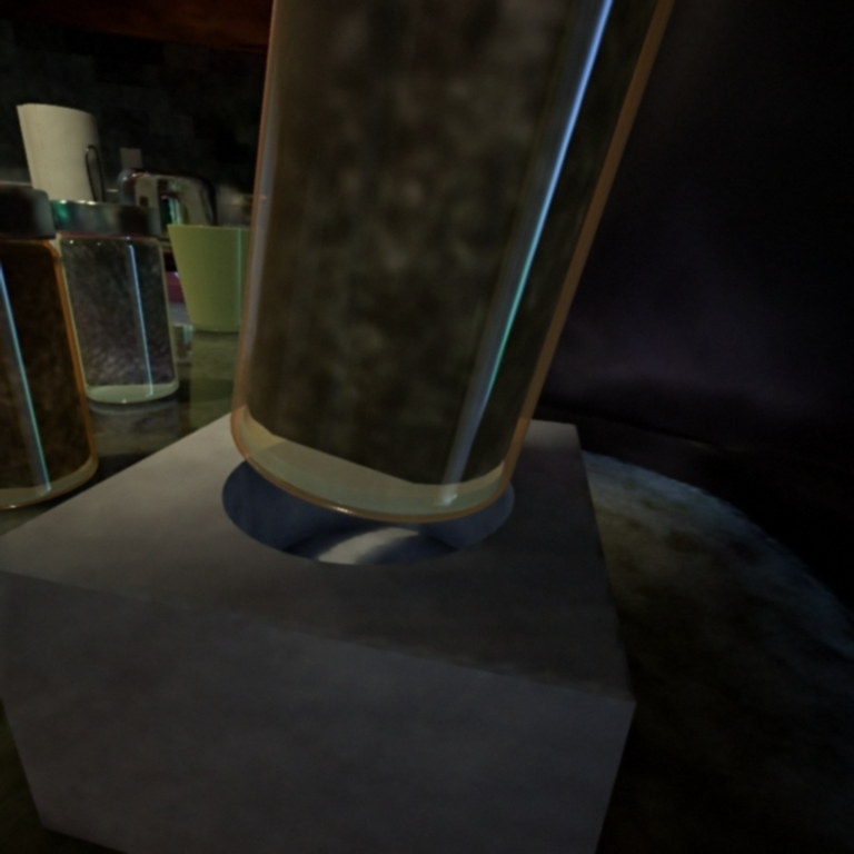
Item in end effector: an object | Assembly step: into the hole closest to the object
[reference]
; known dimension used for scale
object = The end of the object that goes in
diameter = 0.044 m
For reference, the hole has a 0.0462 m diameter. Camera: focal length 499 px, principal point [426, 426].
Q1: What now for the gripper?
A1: Tilt the object's top 10.2 deg left and 2.2 deg away from the camera, pivoting on its lower end. Then push it straight in.
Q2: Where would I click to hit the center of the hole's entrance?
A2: [372, 479]
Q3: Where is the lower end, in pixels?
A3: [373, 451]
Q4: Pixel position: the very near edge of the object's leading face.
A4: [371, 527]
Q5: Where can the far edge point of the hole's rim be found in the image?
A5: [374, 429]
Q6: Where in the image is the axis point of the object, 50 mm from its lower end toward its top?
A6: [452, 100]
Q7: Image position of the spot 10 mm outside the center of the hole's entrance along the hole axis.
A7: [374, 422]
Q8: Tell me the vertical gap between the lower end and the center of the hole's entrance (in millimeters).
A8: 4.8 mm
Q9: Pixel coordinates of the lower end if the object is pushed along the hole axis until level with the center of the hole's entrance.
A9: [373, 478]
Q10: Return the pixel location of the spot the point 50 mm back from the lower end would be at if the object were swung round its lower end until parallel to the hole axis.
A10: [381, 90]
